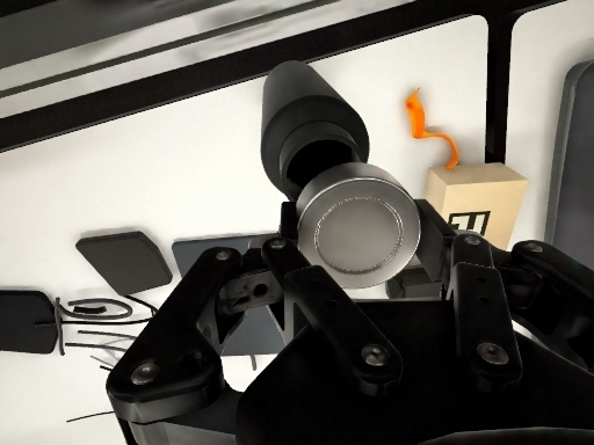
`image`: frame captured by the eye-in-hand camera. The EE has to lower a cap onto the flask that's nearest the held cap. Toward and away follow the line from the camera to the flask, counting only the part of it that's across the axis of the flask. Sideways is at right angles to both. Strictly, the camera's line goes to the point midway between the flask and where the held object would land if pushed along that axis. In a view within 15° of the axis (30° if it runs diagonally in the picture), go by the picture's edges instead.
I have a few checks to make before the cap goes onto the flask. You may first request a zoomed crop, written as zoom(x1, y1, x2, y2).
zoom(240, 70, 460, 290)
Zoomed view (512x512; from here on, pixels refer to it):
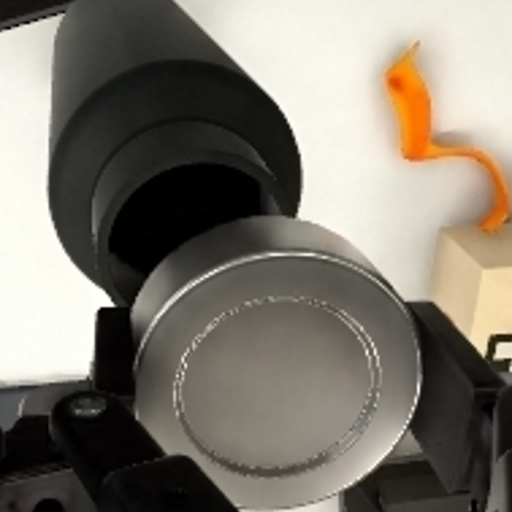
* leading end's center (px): (258, 344)
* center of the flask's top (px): (197, 251)
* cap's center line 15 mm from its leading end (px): (270, 375)
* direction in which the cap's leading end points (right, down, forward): [-0.02, -0.43, 0.90]
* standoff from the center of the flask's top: 28.8 mm
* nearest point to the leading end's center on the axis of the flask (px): (217, 305)
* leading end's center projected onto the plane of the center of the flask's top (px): (233, 286)
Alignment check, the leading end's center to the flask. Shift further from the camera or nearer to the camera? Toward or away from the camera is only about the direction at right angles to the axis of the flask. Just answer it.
nearer
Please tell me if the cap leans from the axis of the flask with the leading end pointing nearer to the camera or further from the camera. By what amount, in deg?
5.4° further
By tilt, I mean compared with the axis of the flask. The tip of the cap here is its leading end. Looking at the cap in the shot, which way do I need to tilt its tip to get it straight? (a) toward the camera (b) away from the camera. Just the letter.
a
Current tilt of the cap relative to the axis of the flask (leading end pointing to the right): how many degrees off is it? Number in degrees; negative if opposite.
1.0
